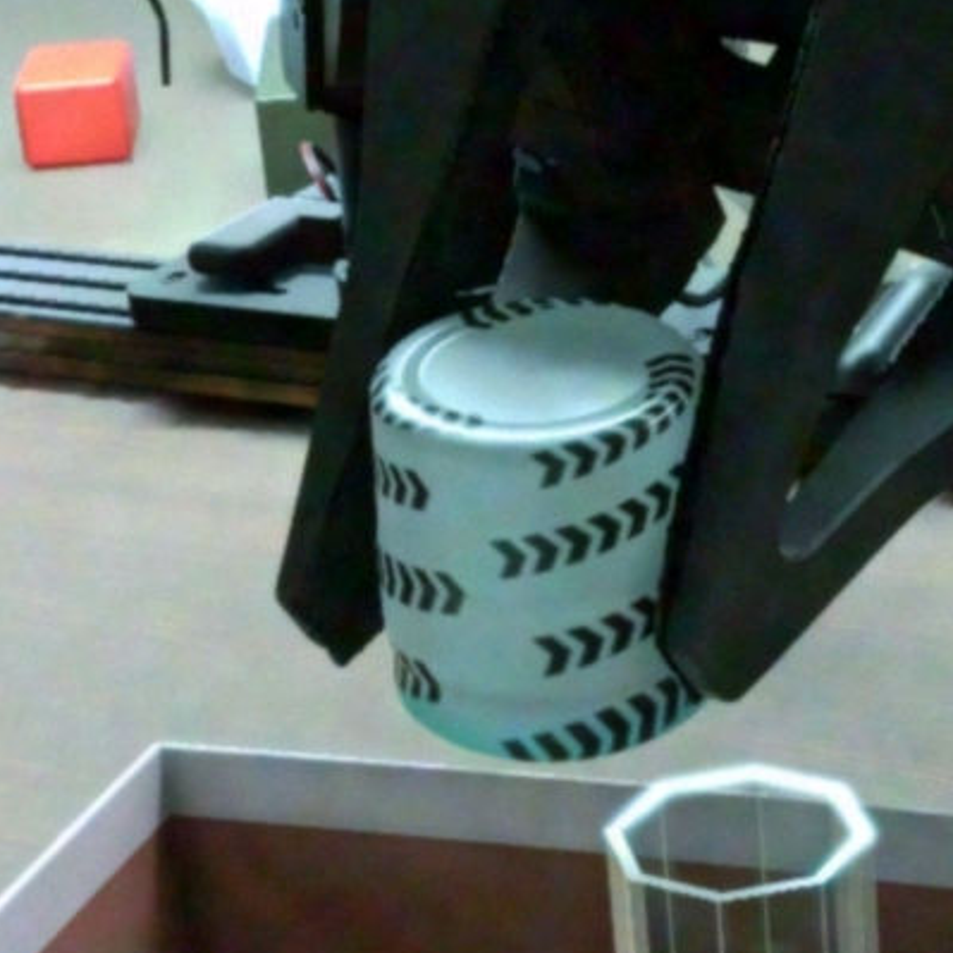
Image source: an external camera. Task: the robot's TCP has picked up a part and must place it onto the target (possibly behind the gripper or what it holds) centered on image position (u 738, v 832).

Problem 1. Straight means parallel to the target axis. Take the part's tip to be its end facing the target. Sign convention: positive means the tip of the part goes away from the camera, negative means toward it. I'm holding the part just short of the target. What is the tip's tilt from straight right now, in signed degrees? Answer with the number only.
7.2
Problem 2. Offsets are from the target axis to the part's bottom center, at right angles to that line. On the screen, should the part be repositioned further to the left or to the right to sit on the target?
It should be repositioned further to the right.
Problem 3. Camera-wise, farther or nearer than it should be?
Farther
